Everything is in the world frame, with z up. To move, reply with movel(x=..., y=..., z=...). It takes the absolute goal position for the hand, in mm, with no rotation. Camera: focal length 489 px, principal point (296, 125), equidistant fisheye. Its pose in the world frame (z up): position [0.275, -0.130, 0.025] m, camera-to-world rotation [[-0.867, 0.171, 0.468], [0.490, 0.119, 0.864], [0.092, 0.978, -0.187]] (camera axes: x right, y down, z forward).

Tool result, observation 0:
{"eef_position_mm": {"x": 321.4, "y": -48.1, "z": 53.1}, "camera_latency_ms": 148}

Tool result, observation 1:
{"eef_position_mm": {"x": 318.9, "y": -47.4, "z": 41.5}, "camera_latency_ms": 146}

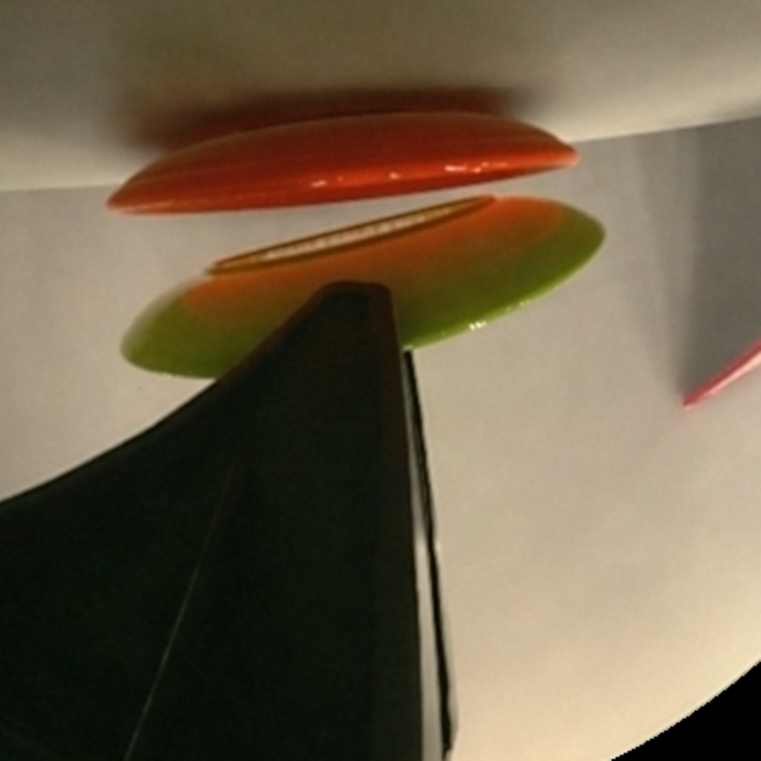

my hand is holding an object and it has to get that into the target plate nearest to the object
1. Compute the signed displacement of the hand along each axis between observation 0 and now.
{"x": -2.5, "y": 0.7, "z": -11.6}
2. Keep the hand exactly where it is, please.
movel(x=318.9, y=-47.4, z=41.5)
